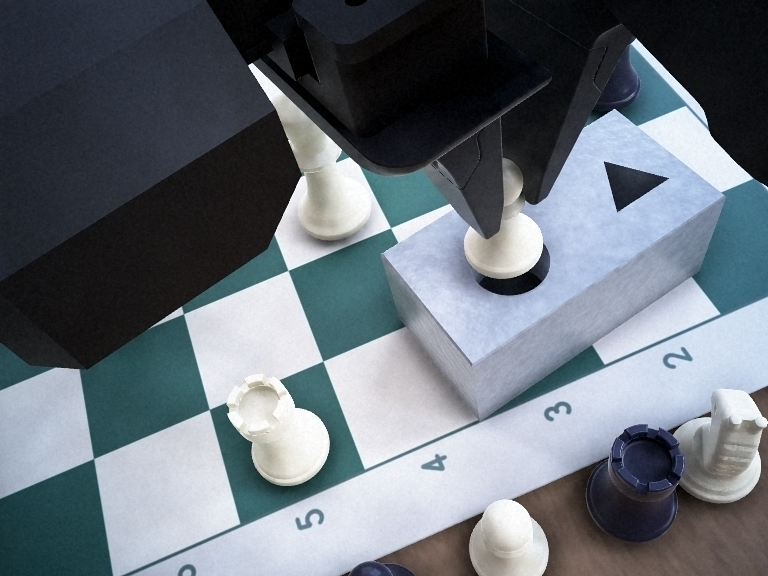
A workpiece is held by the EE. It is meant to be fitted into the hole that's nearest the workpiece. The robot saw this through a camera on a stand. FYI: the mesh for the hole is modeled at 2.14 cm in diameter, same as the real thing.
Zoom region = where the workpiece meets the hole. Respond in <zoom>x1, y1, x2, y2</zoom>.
<zoom>430, 170, 590, 330</zoom>
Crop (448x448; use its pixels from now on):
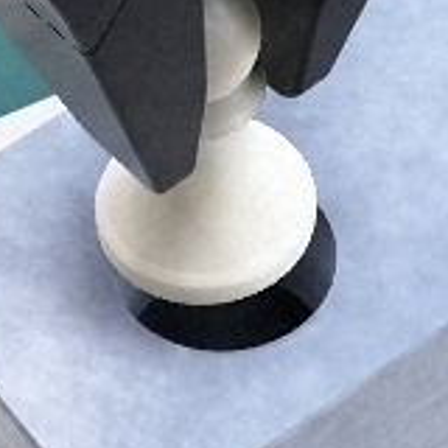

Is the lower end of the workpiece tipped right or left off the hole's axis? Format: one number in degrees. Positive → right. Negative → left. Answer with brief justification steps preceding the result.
Lower end at (205, 219)
10 mm back along its center line: (200, 155)
If it were straight, that would be at (202, 157)
The difference has a component of 2.2 px left
At about 11.14 px/mm, that's 2.2 / 11.14 = 0.2 mm
Its tail end leans asin(0.2 / 10) = 1° that way, so its lower end points right
So: 1

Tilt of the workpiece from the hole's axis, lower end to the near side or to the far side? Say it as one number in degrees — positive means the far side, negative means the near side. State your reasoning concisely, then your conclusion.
Lower end at (205, 219)
10 mm back along its center line: (200, 155)
If it were straight, that would be at (202, 157)
The difference has a component of 1.8 px to the far side
At about 8.88 px/mm, that's 1.8 / 8.88 = 0.2 mm
Its tail end leans asin(0.2 / 10) = 1° that way, so its lower end points to the near side
So: -1

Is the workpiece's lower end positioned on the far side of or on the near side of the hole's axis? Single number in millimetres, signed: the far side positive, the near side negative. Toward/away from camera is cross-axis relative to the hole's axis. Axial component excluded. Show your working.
Lower end at (205, 219), hole at (222, 255)
Gap along the axis ≈ 3.2 mm
Pushed straight in, it lands at (206, 238)
Its miss has a component of 18.2 px to the far side
Scale that way ≈ 8.66 px/mm
Offset = 18.2 / 8.66 = 2.1 mm
So: 2.1
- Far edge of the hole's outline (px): (218, 165)
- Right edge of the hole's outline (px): (336, 250)
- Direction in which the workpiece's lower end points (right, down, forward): [0.18, 0.54, 0.82]
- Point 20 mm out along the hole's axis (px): (217, 129)
